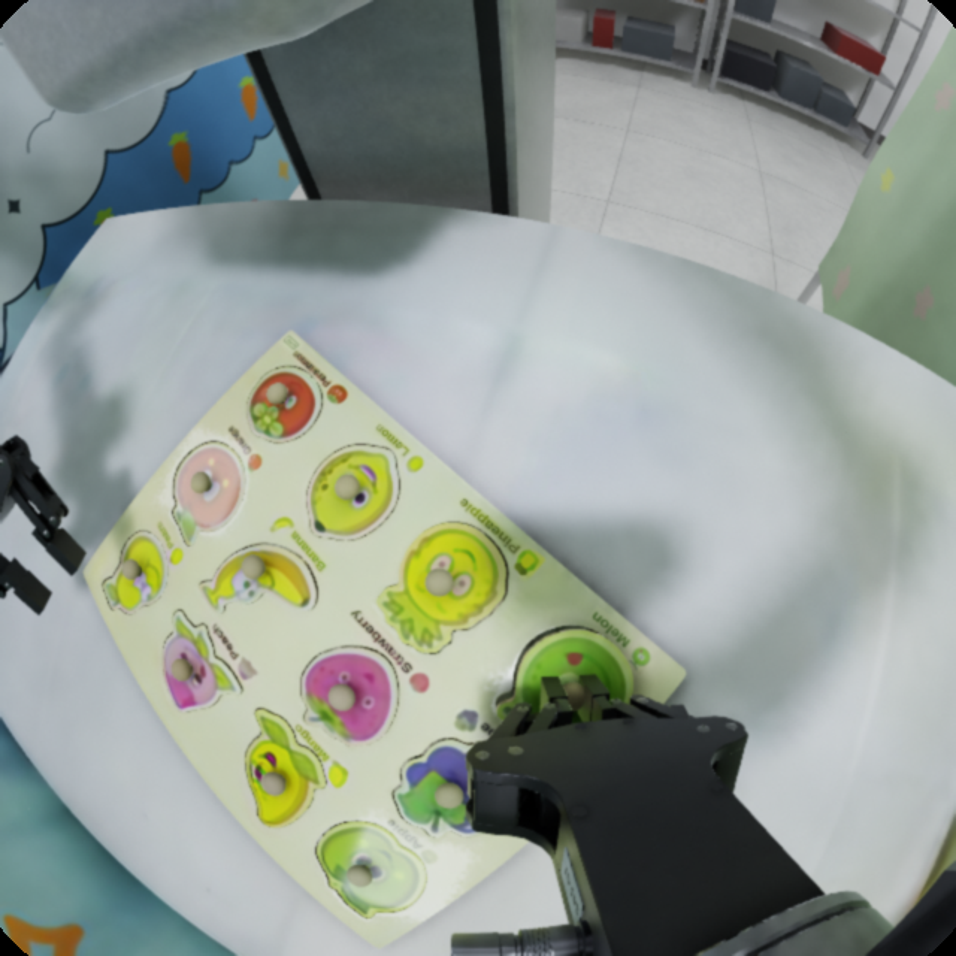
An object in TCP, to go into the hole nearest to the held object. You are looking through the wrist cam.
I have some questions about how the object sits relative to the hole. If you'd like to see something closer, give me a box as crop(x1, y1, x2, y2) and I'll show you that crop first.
crop(450, 540, 700, 790)
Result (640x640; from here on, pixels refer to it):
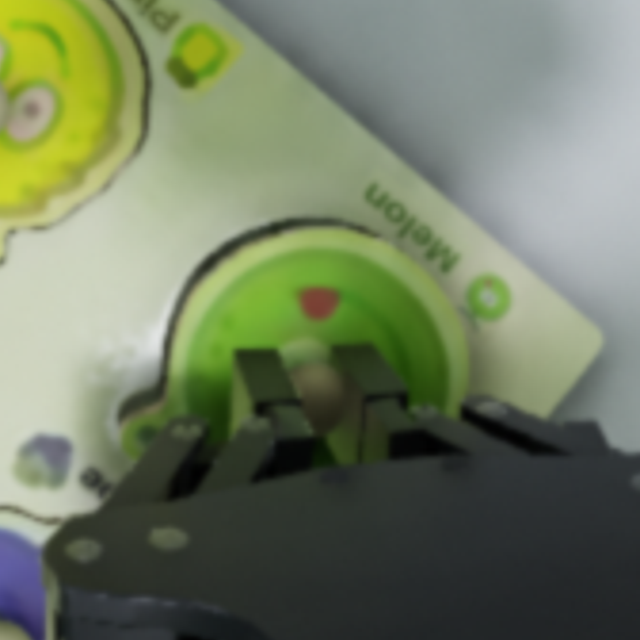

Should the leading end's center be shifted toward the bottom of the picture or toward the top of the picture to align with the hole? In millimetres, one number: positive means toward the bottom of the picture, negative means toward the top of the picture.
-0.8

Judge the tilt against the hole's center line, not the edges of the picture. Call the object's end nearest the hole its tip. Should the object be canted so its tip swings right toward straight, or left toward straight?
Right

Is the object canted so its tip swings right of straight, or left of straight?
Left

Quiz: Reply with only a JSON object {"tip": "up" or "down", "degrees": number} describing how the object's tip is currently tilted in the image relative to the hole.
{"tip": "up", "degrees": 7.7}

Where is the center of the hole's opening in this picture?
(290, 393)

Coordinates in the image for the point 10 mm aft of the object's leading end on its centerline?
(307, 420)

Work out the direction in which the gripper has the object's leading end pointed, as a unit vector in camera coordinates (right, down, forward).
[-0.03, 0.19, 0.98]

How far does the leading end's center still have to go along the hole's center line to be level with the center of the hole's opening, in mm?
Unclear from nearly end-on: roughly 0 to 13 mm. A look from the side would settle it.

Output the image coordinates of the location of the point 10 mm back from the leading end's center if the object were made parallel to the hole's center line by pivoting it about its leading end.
(301, 413)

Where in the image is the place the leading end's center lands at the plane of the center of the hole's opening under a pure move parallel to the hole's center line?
(290, 397)
